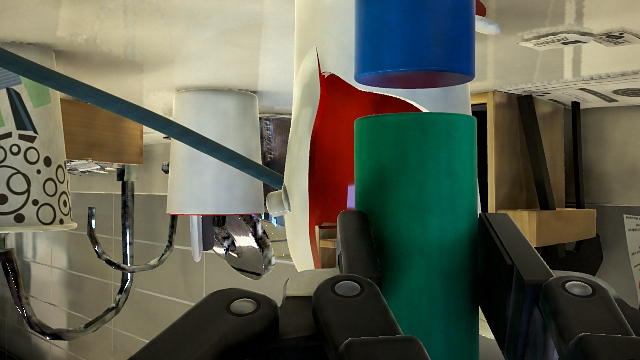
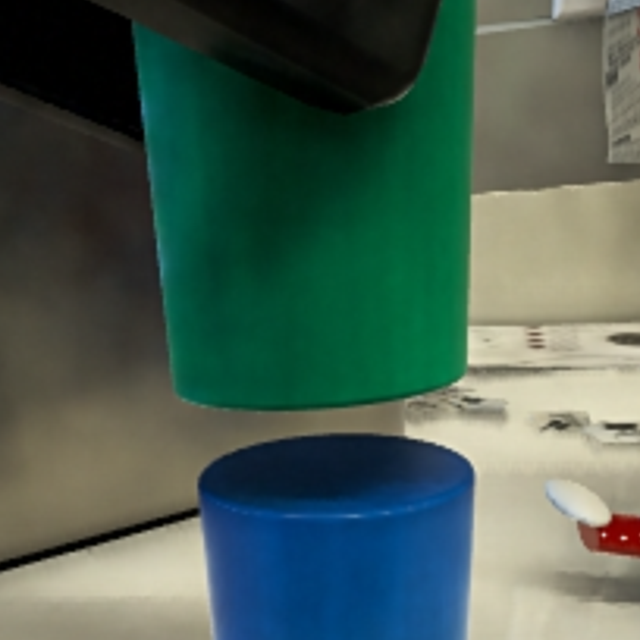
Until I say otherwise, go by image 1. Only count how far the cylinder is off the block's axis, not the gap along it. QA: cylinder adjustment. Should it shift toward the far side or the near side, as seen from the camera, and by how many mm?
Far side, 1.7 mm

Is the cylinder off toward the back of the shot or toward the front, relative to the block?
Toward the front

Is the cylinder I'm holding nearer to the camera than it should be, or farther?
It's nearer than it should be.
